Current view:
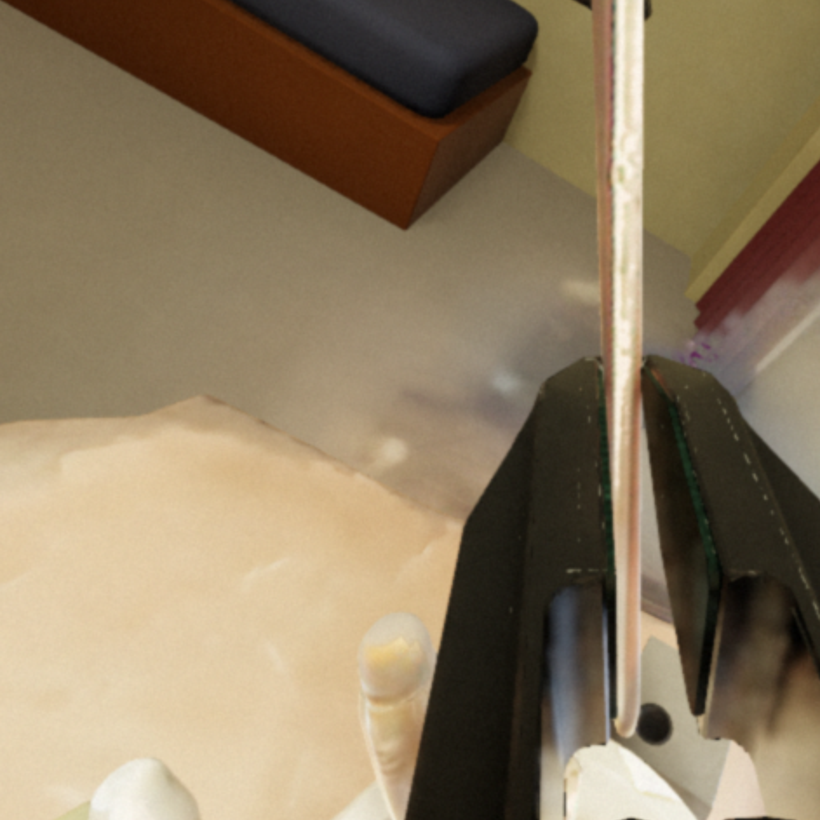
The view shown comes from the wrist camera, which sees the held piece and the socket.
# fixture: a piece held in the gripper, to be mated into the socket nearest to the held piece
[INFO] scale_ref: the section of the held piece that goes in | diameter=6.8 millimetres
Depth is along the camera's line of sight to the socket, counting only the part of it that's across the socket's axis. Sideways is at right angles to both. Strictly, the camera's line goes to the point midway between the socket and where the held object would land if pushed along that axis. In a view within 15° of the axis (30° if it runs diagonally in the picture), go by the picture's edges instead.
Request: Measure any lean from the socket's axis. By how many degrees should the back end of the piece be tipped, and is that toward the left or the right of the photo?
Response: 11.0°, toward the right.

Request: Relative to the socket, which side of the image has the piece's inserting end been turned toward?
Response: Right

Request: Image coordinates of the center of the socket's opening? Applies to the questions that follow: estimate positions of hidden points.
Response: (653, 723)

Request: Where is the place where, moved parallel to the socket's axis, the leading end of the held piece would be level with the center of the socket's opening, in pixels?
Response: (624, 732)

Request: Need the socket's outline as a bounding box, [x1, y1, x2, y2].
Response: [636, 706, 669, 741]

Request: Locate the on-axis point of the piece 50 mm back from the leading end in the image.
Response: (624, 581)

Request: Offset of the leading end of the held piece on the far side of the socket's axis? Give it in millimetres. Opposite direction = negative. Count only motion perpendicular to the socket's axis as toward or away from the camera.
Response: -5.6

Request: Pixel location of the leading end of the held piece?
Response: (625, 727)

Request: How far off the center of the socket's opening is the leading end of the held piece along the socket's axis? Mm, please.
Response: 2.4 mm
